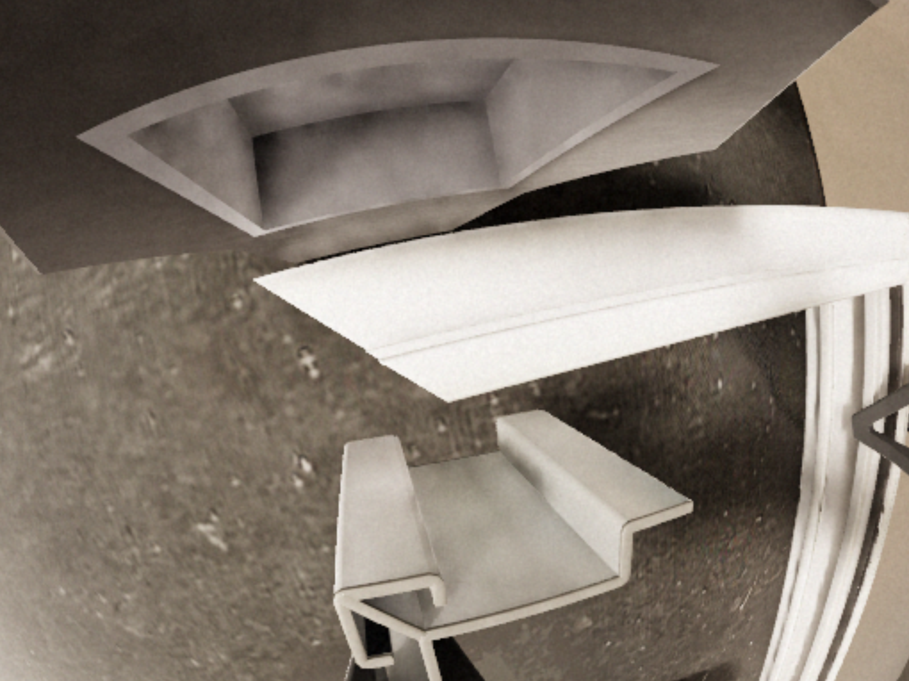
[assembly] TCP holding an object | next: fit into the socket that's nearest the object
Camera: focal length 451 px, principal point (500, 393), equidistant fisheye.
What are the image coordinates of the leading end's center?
(474, 468)
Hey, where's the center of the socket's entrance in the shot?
(396, 161)
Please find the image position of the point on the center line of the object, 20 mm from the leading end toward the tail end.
(486, 562)
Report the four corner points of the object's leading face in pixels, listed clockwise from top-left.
(343, 442), (541, 408), (693, 501), (330, 593)
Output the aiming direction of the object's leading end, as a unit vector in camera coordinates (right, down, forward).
[-0.09, -0.97, -0.23]
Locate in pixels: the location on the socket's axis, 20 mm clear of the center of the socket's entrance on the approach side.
(420, 294)
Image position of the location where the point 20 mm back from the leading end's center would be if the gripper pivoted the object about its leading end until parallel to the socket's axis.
(495, 559)
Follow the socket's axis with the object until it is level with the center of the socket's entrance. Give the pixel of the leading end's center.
(415, 169)
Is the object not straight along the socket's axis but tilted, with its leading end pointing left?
No
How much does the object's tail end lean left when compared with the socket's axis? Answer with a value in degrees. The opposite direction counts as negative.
5
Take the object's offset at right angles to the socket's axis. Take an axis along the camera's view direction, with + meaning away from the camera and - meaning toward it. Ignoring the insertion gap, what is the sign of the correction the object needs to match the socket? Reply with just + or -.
-
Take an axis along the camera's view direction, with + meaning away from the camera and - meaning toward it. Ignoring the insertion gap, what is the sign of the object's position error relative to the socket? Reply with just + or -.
+
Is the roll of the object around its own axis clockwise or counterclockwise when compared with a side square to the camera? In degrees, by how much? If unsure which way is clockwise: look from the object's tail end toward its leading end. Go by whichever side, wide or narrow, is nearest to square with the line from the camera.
12 degrees clockwise
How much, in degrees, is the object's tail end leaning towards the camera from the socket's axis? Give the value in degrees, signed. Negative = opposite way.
1
